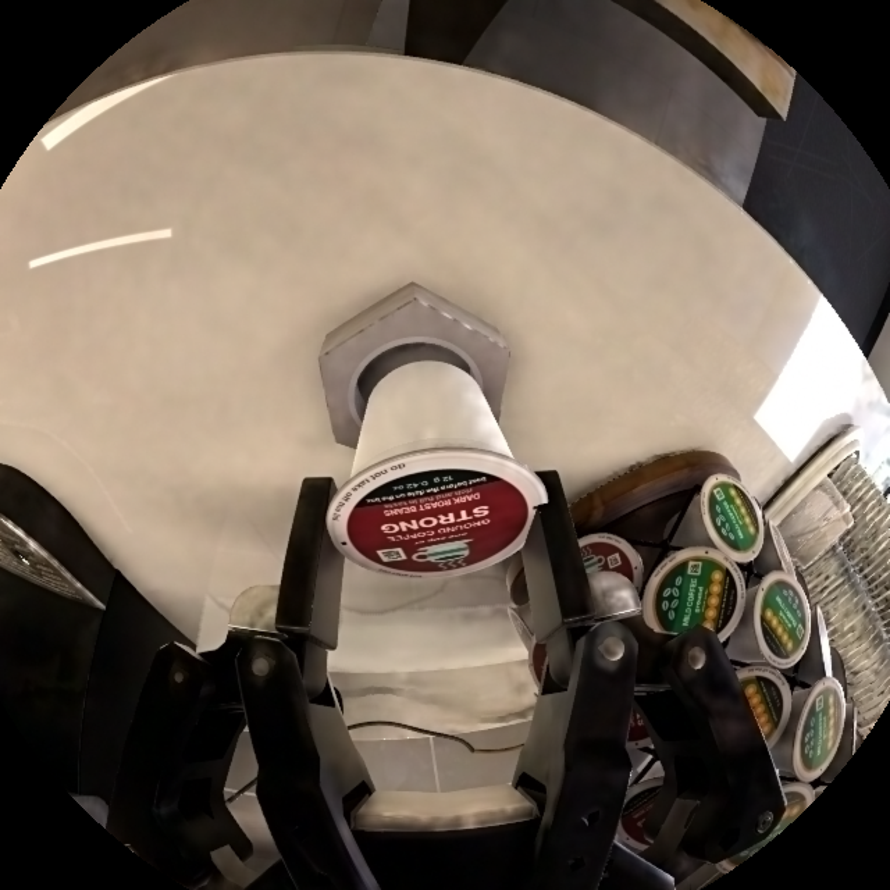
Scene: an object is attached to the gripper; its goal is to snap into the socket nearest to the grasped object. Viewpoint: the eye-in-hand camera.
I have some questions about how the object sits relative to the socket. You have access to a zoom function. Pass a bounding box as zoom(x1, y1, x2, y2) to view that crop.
zoom(270, 200, 590, 520)
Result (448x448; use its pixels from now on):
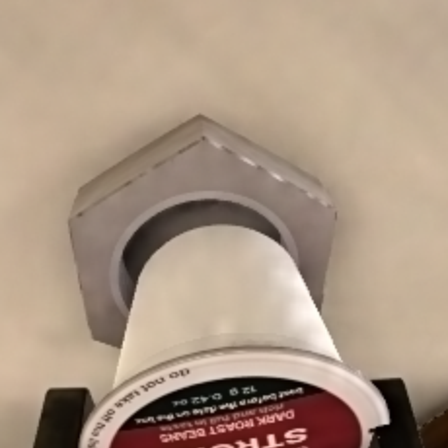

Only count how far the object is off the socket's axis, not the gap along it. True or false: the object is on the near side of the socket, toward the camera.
False

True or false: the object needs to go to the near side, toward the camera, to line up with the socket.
True

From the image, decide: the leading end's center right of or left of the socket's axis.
right

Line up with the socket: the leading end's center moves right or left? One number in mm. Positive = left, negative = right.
2.5
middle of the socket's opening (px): (205, 278)
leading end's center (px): (218, 292)
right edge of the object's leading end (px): (298, 283)
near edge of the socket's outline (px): (194, 199)
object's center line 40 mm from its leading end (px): (235, 441)
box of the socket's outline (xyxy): [118, 199, 290, 342]
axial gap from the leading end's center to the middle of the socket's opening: 3.3 mm
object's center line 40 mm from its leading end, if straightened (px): (240, 439)
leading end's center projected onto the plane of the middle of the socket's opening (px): (216, 284)
